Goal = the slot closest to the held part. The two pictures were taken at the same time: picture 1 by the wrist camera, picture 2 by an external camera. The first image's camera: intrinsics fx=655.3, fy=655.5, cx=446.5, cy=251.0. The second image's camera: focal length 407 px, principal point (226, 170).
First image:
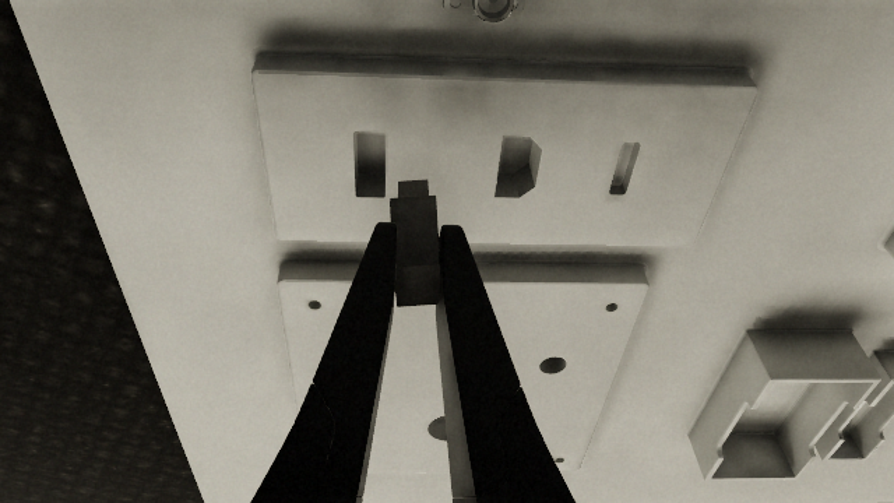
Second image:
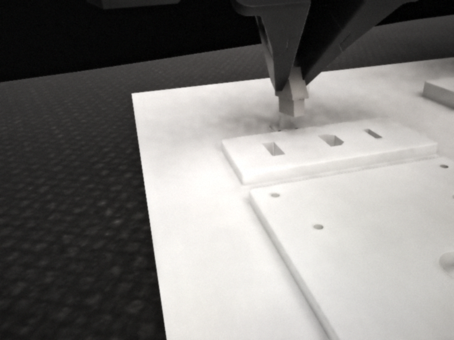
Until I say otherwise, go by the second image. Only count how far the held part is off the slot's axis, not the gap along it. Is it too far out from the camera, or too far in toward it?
Too far out from the camera, 4 mm.
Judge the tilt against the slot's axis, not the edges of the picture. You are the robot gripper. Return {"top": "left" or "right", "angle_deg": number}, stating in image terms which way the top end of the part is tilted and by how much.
{"top": "left", "angle_deg": 3}
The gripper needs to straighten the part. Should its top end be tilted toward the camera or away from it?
toward
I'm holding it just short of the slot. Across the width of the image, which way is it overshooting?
To the right.
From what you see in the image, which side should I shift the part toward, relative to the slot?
The left
